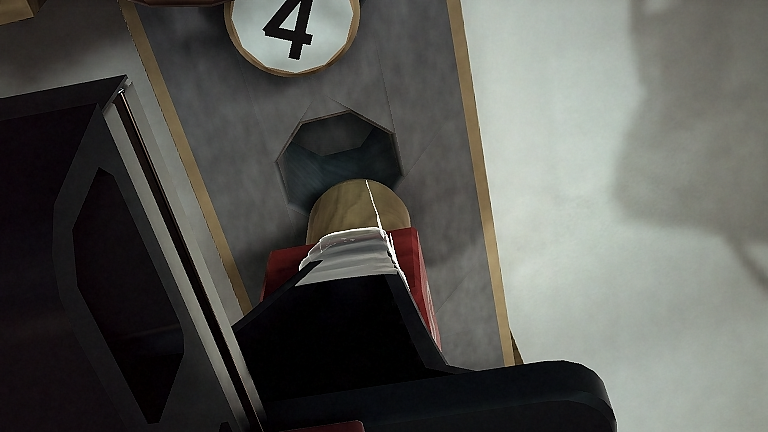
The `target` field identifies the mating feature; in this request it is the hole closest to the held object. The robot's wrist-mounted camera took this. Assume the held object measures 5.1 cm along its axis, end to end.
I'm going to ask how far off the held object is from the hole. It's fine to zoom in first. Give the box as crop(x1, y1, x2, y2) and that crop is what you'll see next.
crop(180, 30, 510, 360)
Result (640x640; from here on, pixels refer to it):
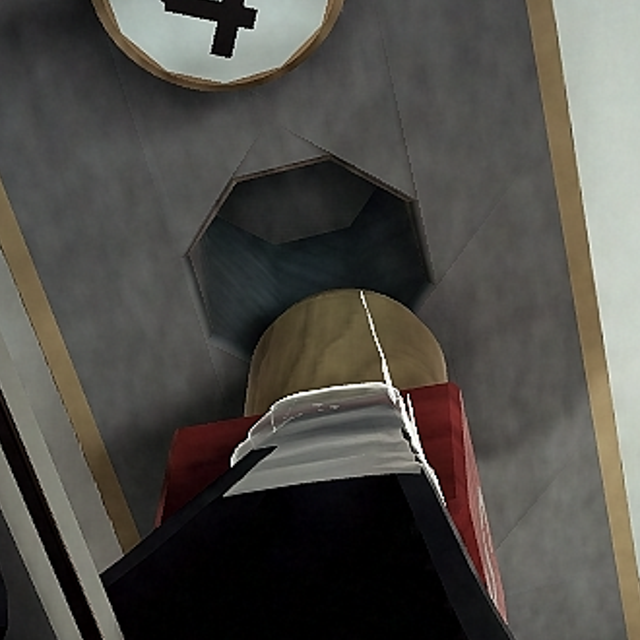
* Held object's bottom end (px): (348, 361)
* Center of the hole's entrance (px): (309, 272)
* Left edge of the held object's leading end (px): (260, 371)
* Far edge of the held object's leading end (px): (361, 433)
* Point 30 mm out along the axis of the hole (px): (333, 413)
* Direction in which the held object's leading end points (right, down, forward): [-0.01, -0.54, 0.84]
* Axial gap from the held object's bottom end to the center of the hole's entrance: 2.3 mm
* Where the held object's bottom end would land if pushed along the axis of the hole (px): (347, 351)
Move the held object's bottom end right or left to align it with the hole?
Left
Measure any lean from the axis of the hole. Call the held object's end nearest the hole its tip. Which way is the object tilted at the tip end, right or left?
Right
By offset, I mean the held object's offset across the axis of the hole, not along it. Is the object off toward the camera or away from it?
away
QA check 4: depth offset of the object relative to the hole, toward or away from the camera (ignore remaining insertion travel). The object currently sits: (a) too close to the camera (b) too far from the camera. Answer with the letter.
b
